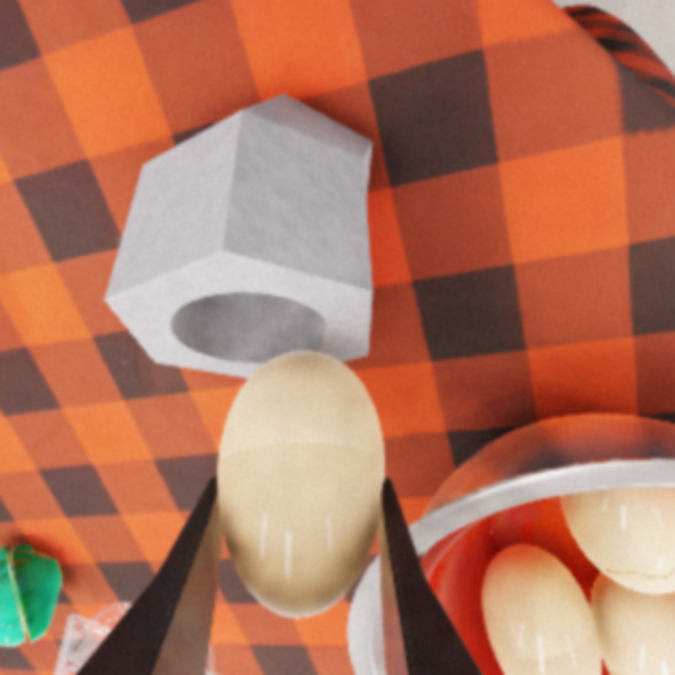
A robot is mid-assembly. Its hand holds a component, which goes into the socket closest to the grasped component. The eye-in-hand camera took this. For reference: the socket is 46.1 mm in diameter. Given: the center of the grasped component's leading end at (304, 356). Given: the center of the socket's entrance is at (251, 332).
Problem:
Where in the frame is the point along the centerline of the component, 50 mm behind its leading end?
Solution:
(300, 543)

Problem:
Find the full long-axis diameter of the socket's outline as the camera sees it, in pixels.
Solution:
158 px

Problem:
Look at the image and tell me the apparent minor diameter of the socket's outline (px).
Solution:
70 px

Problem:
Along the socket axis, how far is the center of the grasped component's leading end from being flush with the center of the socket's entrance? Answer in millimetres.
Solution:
4 mm

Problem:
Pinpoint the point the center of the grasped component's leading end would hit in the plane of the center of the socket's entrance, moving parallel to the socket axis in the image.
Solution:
(304, 344)

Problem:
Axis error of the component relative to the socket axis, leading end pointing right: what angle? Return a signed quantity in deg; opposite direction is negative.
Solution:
0.0

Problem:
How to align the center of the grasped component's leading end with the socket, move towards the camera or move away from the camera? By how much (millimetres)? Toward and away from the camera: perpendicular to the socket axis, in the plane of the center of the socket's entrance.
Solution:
towards, 8 mm

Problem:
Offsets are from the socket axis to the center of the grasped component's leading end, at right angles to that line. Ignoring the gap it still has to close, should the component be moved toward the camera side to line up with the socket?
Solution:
Yes

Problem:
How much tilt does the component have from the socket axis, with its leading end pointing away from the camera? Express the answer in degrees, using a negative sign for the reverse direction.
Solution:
-0.8
